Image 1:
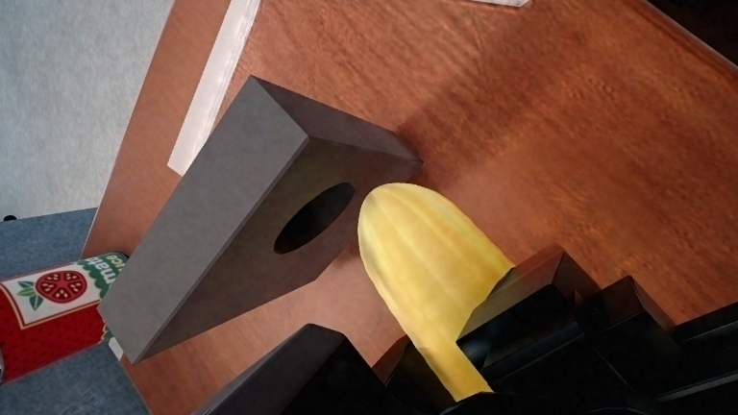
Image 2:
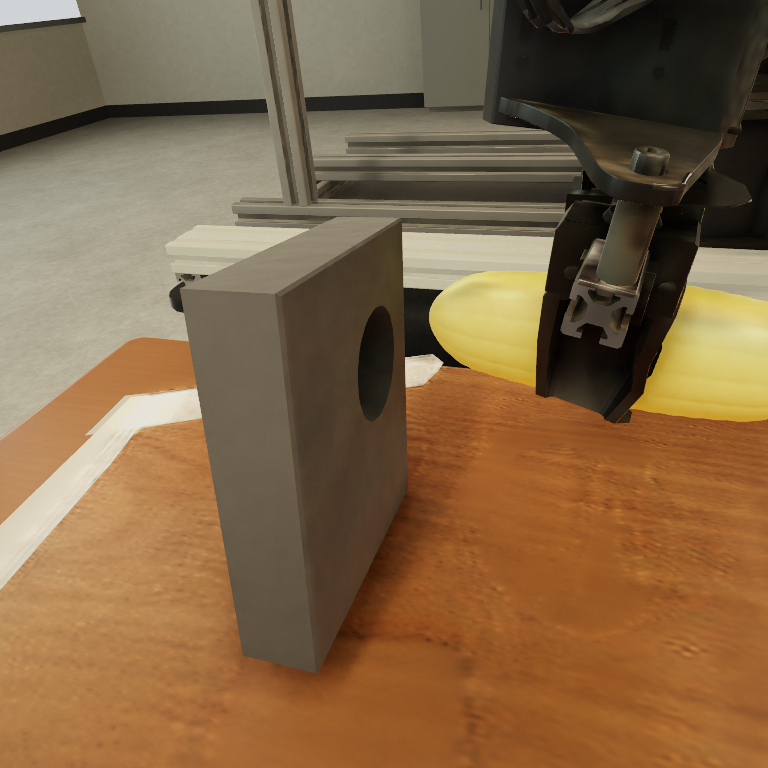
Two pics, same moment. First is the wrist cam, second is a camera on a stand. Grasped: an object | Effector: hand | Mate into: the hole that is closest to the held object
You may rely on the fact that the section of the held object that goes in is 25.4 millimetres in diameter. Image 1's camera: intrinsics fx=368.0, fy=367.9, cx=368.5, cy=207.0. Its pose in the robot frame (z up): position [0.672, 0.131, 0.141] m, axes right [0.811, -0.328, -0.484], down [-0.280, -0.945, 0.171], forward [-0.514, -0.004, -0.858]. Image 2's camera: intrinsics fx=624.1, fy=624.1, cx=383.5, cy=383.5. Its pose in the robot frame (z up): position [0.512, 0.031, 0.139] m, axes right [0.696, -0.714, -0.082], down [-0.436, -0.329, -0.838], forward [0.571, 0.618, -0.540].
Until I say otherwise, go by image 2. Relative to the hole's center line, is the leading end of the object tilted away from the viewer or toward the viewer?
away
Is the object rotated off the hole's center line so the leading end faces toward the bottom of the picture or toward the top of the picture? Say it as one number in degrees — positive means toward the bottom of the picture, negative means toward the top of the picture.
-5
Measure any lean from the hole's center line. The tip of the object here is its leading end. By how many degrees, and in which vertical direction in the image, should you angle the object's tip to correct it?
5° down
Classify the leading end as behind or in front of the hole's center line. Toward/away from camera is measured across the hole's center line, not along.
behind
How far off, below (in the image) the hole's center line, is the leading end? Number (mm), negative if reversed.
-14.3
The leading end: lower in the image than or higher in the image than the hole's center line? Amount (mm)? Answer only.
higher, 14.3 mm
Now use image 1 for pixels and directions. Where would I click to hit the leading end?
(371, 191)
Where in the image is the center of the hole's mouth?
(316, 218)
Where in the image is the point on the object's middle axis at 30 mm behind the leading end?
(453, 287)
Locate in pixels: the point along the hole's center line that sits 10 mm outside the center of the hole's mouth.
(338, 244)
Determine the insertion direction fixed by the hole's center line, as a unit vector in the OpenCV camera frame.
[-0.66, -0.71, 0.23]
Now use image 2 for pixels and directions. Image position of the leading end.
(430, 312)
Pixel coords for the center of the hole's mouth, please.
(377, 363)
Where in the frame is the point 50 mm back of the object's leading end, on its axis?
(622, 341)
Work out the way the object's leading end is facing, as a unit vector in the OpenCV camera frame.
[-0.93, -0.18, 0.33]
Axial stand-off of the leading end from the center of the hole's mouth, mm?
9.1 mm
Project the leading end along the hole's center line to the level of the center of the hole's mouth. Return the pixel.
(398, 310)
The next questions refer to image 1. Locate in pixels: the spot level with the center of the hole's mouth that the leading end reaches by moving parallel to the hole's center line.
(347, 166)
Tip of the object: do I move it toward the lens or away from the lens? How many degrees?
Away from the lens, 5°
